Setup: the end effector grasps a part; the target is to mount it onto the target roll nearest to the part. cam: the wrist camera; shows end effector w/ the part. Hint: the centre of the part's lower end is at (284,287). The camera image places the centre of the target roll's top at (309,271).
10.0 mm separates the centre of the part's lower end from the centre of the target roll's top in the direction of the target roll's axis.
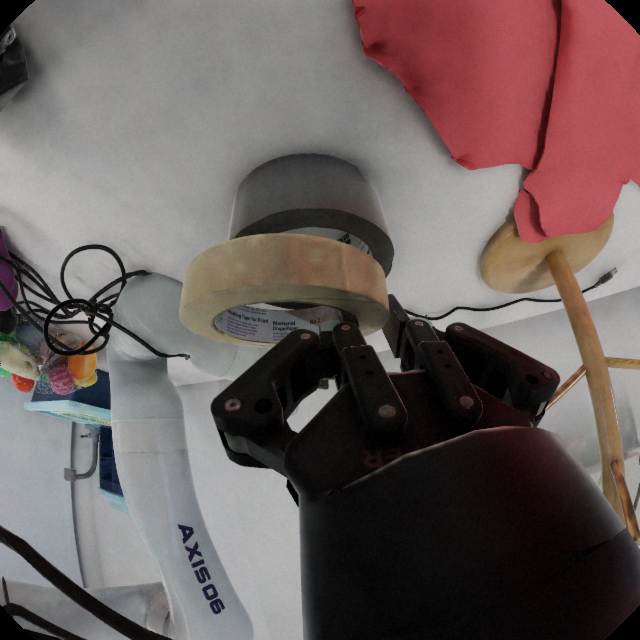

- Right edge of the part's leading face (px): (382,286)
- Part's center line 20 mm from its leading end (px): (284,319)
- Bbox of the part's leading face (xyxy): [184, 231, 384, 317]
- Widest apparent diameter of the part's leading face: 200 px
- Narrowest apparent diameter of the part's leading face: 86 px
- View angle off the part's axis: 66°
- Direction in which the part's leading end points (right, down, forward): [-0.04, -0.96, 0.29]
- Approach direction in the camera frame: [-0.07, -0.90, 0.43]
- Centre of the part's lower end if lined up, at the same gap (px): (310,285)
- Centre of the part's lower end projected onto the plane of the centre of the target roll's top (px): (284,273)
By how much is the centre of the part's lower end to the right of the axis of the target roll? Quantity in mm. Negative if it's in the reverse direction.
-15
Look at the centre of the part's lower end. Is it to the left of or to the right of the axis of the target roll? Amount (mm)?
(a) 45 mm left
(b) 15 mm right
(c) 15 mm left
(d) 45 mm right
c
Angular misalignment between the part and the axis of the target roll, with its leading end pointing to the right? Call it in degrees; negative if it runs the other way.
1
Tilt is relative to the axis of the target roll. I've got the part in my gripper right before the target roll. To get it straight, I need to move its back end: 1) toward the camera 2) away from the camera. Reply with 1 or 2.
1
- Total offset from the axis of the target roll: 15 mm
